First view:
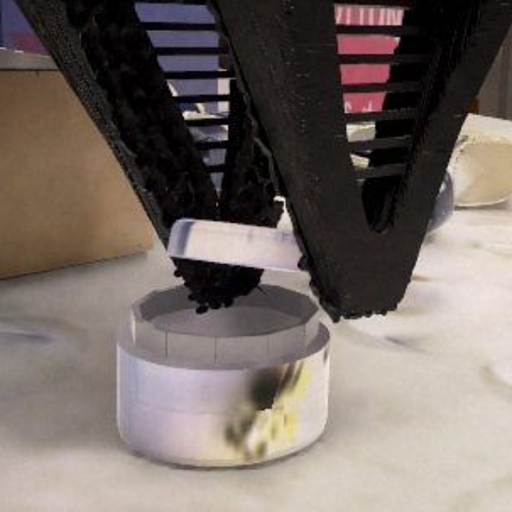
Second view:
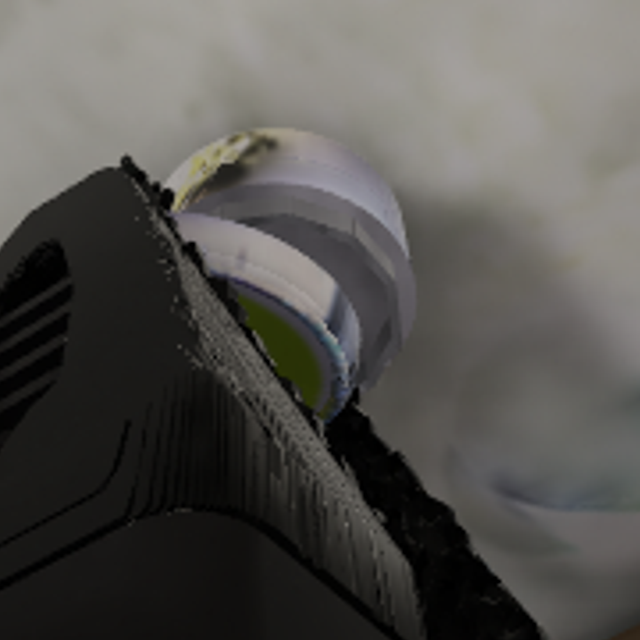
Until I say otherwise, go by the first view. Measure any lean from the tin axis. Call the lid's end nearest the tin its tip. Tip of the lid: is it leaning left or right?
Left.
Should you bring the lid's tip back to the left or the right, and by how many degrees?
The right, 7°
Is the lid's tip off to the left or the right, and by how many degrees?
The left, 7°
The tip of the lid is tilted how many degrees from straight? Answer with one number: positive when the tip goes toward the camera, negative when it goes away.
+16°
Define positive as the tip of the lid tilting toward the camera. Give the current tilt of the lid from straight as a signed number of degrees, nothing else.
16
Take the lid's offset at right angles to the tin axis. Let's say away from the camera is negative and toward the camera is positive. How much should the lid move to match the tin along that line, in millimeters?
-6.3 mm
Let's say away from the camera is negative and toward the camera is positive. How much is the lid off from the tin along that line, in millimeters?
+6.3 mm
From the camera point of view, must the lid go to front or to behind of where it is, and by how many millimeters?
To behind, 6.3 mm
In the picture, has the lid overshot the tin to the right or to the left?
It has overshot to the right.
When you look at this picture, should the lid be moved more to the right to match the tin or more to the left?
left
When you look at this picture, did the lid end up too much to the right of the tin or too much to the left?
right
